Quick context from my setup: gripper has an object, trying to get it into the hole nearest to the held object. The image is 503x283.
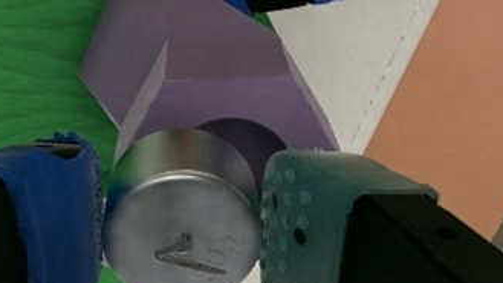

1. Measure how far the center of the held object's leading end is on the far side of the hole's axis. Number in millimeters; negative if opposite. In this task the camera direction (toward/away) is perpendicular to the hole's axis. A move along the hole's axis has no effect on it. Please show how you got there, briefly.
Leading end at [182, 192], hole at [229, 176]
Gap along the axis ≈ 21.1 mm
Pushed straight in, it lands at [183, 138]
Its miss has a component of 39.6 px nearer to the camera
Scale that way ≈ 4.58 px/mm
Offset = 39.6 / 4.58 = 8.6 mm
Answer: -8.6
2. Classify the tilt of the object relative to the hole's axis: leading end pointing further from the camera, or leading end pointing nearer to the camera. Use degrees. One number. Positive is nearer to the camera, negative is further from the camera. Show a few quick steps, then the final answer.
Leading end at [182, 192]
20 mm back along its center line: [182, 263]
If it were straight, that would be at [180, 260]
The difference has a component of 3.0 px further from the camera
At about 5.75 px/mm, that's 3.0 / 5.75 = 0.5 mm
Its tail end leans asin(0.5 / 20) = 1° that way, so its leading end points nearer to the camera
Answer: 1
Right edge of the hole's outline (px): [293, 174]
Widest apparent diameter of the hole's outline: 128 px
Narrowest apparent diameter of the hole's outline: 112 px
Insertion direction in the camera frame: [-0.01, -0.46, 0.89]
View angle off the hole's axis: 28°
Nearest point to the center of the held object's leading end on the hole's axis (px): [235, 233]
